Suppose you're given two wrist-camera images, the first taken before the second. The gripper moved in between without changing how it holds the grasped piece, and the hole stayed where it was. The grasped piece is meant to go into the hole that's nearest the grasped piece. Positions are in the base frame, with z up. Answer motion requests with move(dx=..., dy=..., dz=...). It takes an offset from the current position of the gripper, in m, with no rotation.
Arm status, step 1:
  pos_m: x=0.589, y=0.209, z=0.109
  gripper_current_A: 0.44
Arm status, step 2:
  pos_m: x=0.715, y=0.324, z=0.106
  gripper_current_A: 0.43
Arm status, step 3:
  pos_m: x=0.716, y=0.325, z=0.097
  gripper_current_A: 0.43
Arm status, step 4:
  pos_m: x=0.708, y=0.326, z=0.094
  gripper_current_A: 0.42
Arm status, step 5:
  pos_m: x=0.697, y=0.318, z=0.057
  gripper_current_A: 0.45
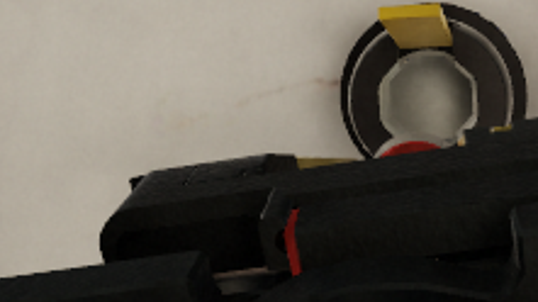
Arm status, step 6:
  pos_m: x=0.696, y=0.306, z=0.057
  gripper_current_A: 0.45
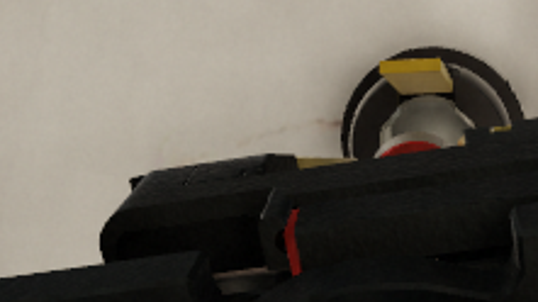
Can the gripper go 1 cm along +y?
move(dx=0.000, dy=0.010, dz=0.000)
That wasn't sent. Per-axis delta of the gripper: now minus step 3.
x=-0.020, y=-0.019, z=-0.040
